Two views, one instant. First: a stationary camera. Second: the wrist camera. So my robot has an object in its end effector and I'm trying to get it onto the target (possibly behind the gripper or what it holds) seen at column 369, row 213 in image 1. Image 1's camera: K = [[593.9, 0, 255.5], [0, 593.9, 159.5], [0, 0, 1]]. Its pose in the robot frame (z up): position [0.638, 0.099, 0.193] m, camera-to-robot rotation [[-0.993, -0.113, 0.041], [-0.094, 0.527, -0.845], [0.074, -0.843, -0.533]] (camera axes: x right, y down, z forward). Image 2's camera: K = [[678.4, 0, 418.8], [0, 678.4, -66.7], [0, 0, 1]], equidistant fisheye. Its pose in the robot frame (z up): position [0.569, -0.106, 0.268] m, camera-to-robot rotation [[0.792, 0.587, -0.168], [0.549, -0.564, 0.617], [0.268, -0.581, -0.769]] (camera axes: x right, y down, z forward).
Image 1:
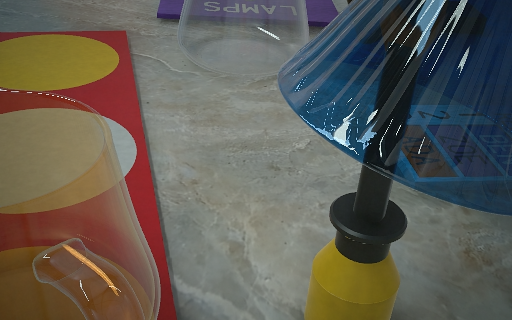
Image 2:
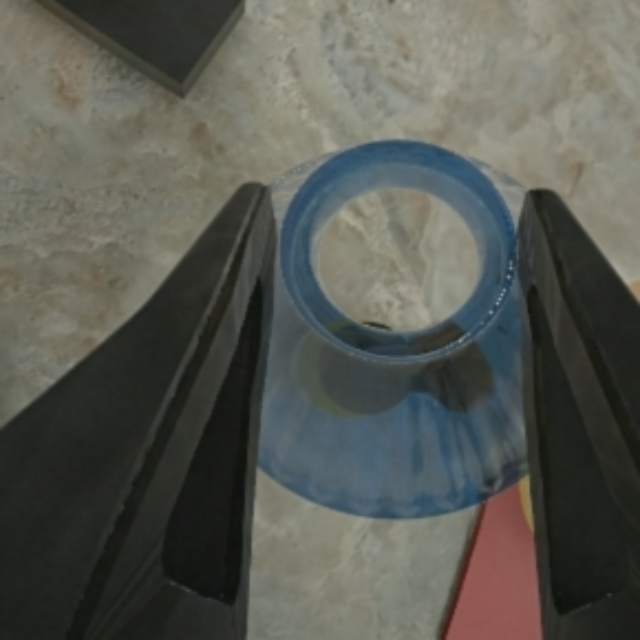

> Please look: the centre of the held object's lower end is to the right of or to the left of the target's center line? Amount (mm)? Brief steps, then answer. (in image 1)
Leading end at (417, 125), target at (369, 213)
Gap along the axis ≈ 42.4 mm
Pushed straight on, it lands at (391, 228)
Its miss has a component of 25.6 px to the right
Scale that way ≈ 2.79 px/mm
Offset = 25.6 / 2.79 = 9.2 mm
Final answer: Right, 9.2 mm

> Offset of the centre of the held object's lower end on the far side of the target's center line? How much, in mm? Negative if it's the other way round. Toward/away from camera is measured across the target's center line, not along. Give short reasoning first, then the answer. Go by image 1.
Leading end at (417, 125), target at (369, 213)
Gap along the axis ≈ 42.4 mm
Pushed straight on, it lands at (391, 228)
Its miss has a component of 9.1 px nearer to the camera
Scale that way ≈ 1.6 px/mm
Offset = 9.1 / 1.6 = 5.7 mm
Final answer: -5.7

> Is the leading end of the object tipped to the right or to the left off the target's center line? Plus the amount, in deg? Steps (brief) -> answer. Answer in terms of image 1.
Leading end at (417, 125)
30 mm back along its center line: (460, 39)
If it were straight, that would be at (439, 37)
The difference has a component of 21.6 px to the right
At about 3.48 px/mm, that's 21.6 / 3.48 = 6.2 mm
Its rear end leans asin(6.2 / 30) = 12° that way, so its leading end points to the left
Final answer: Left, 12 degrees

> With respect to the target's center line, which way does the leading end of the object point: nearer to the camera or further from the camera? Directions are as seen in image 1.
Nearer
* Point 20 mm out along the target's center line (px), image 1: (378, 168)
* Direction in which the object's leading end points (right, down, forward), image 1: [-0.31, 0.83, 0.46]
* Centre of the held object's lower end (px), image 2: (396, 324)
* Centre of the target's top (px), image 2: (368, 367)
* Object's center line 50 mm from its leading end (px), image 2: (397, 286)
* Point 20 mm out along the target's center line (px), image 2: (383, 367)
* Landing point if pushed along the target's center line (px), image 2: (361, 333)
